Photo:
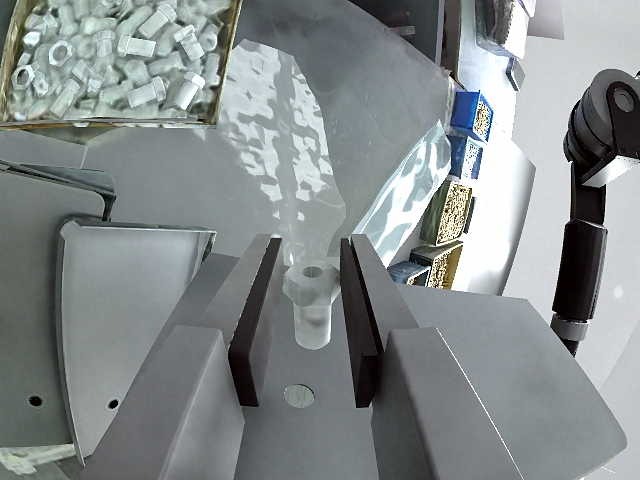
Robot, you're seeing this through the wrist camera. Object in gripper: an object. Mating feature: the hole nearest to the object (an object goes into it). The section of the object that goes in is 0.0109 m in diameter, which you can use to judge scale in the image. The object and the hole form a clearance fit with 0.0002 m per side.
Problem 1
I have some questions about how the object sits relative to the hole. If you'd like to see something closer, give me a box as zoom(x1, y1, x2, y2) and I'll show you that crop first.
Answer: zoom(230, 260, 450, 480)
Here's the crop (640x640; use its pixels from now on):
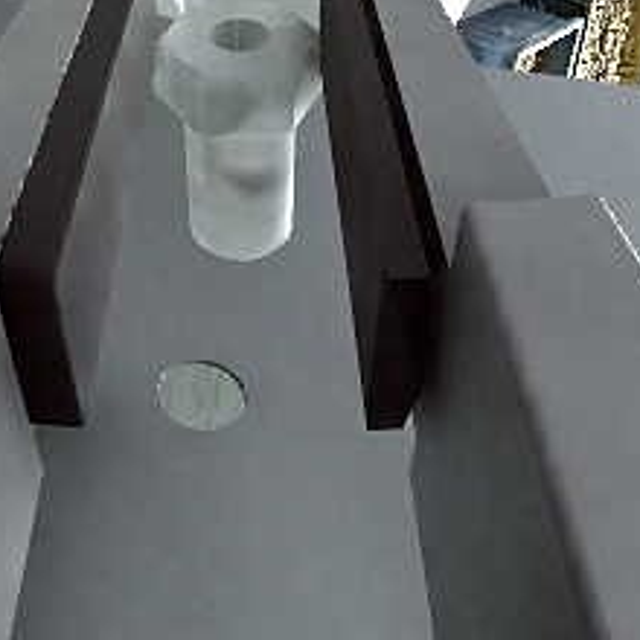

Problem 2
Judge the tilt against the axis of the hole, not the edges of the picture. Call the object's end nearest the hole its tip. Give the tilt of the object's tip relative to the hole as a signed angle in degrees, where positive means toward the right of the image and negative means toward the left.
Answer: +10.0°

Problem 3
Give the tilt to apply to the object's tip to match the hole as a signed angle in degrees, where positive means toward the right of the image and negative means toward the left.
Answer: -10.0°

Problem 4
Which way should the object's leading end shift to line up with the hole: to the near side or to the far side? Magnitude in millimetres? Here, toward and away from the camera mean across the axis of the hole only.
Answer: Near side, 3.5 mm

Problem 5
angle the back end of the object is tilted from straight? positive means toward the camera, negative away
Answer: +1.9°

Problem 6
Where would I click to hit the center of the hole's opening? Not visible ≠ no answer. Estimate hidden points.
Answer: [201, 394]

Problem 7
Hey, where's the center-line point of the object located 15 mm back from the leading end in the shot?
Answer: [240, 120]

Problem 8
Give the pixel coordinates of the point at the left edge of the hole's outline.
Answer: [158, 383]

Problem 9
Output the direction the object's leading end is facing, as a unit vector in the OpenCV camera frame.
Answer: [-0.01, 0.90, 0.44]

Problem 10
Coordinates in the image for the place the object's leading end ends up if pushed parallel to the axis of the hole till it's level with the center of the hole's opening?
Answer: [204, 373]
